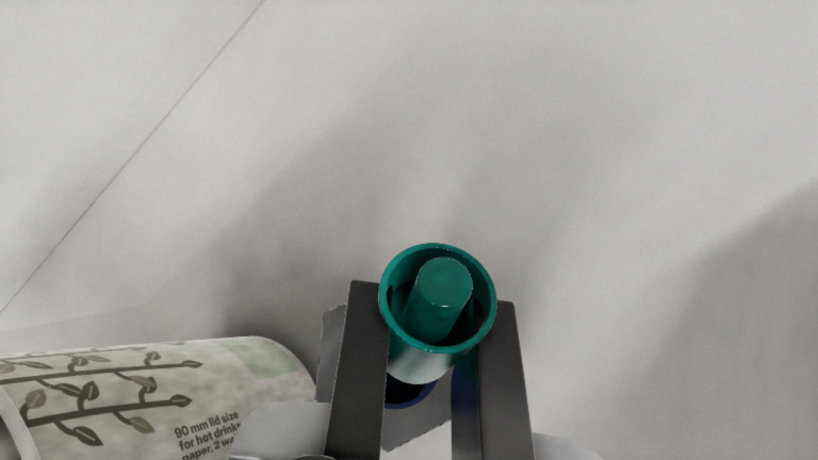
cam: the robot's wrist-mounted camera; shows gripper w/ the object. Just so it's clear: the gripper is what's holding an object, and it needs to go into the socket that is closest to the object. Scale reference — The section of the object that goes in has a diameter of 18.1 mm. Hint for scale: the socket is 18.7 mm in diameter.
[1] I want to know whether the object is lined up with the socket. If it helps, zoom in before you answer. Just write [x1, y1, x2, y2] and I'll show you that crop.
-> [300, 250, 480, 430]
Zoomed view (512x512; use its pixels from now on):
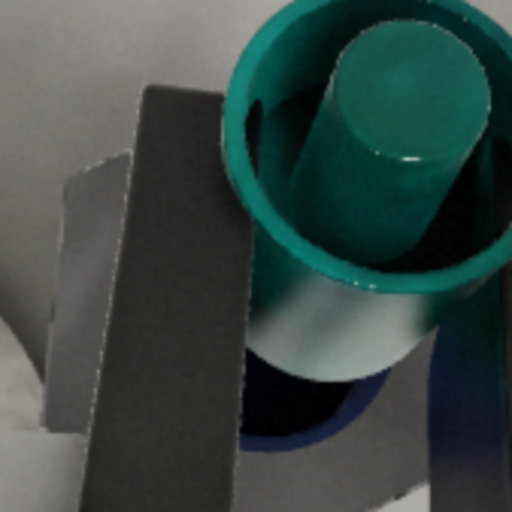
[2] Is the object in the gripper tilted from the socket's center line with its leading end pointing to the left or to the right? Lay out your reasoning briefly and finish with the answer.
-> Leading end at [326, 269]
20 mm back along its center line: [385, 147]
If it were straight, that would be at [356, 223]
The difference has a component of 30.6 px to the right
At about 17.72 px/mm, that's 30.6 / 17.72 = 1.7 mm
Its rear end leans asin(1.7 / 20) = 5° that way, so its leading end points to the left
=> Left
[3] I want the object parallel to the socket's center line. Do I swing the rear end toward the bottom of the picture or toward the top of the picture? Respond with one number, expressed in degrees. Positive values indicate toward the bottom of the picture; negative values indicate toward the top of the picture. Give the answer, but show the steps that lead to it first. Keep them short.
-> Leading end at [326, 269]
20 mm back along its center line: [385, 147]
If it were straight, that would be at [356, 223]
The difference has a component of 77.9 px toward the top of the picture
At about 17.68 px/mm, that's 77.9 / 17.68 = 4.4 mm
Its rear end leans asin(4.4 / 20) = 13° that way, so its leading end points toward the bottom of the picture
=> 13
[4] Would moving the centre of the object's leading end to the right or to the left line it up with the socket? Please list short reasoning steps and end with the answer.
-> Leading end at [326, 269], socket at [268, 316]
Gap along the axis ≈ 32.8 mm
Pushed straight in, it lands at [291, 322]
Its miss has a component of 23.5 px to the right
Scale that way ≈ 12.5 px/mm
Offset = 23.5 / 12.5 = 1.9 mm
=> Left
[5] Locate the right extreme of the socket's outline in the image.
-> [384, 317]
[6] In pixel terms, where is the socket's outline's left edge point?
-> [150, 315]
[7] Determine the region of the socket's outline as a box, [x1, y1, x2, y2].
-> [150, 199, 384, 437]
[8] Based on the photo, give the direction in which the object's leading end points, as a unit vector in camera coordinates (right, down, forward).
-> [-0.16, 0.48, 0.86]
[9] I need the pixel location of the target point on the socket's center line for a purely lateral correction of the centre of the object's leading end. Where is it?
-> [297, 262]
